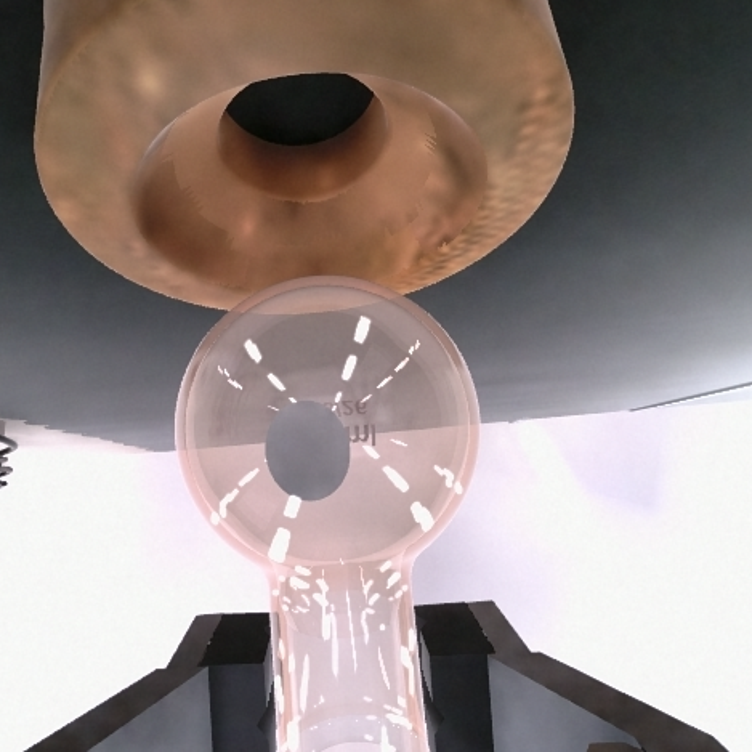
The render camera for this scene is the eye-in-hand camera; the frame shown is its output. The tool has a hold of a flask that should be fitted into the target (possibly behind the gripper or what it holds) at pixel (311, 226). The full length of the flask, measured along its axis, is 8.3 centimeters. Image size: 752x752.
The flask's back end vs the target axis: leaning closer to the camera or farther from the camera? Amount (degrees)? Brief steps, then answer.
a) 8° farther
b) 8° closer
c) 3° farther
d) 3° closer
If it were straight, the flask would be seen about 64° from end-on
It's seen about 72° from end-on
Its back end leans 72 - 64 = 8° farther from the camera, so its leading end points closer to the camera
Answer: a
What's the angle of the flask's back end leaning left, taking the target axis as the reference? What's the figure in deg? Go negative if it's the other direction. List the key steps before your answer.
Leading end at (315, 283)
50 mm back along its center line: (338, 571)
If it were straight, that would be at (343, 582)
The difference has a component of 4.3 px left
At about 6.24 px/mm, that's 4.3 / 6.24 = 0.7 mm
Its back end leans asin(0.7 / 50) = 1° that way, so its leading end points right
Answer: 1
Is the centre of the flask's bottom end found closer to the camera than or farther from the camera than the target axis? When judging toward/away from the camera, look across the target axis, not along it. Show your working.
Leading end at (315, 283), target at (311, 226)
Gap along the axis ≈ 6.7 mm
Pushed straight in, it lands at (312, 250)
Its miss has a component of 23.4 px farther from the camera
Scale that way ≈ 3.03 px/mm
Offset = 23.4 / 3.03 = 7.7 mm
Answer: Farther
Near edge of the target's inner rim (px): (297, 77)
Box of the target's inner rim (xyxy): [131, 75, 486, 297]
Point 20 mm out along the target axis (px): (322, 338)
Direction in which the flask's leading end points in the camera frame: [-0.08, -0.99, 0.13]
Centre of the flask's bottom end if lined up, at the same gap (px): (315, 262)
